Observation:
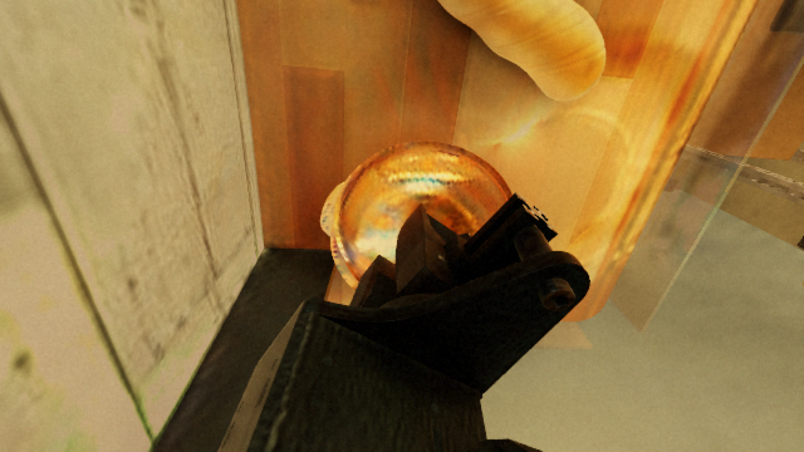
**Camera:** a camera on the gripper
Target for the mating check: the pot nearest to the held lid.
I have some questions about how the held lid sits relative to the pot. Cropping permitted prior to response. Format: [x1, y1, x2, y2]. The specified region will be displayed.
[190, 0, 600, 410]
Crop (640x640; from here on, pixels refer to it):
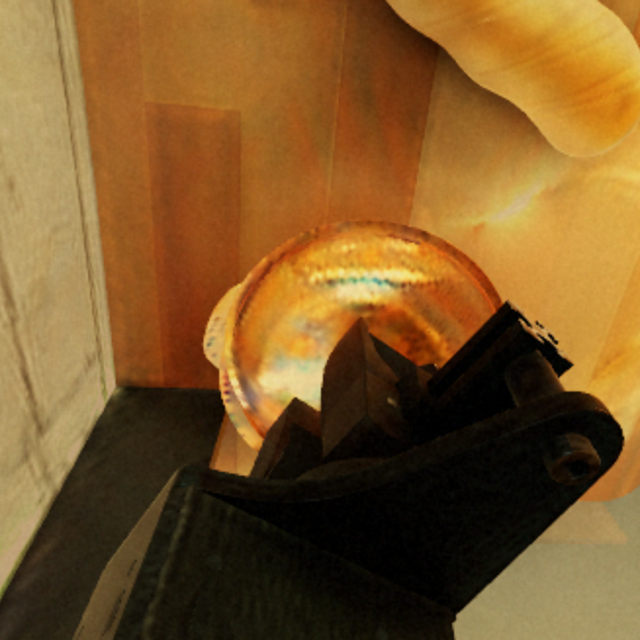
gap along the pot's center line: 13.4 mm
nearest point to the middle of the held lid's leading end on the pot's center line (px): (360,403)
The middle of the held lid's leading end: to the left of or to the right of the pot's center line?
right
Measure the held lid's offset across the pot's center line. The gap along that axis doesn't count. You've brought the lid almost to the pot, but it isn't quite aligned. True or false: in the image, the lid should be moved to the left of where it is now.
True
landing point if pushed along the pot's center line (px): (359,339)
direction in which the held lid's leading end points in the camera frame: [0.08, -0.48, 0.87]
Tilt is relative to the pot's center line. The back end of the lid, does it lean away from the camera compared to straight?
No
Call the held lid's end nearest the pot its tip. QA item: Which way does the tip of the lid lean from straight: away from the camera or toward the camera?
The tip leans 2° away from the camera.
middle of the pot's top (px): (355,380)
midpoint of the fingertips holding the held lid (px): (346,388)
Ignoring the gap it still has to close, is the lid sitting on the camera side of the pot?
Yes
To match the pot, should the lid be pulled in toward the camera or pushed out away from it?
Pushed out
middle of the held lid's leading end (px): (364,360)
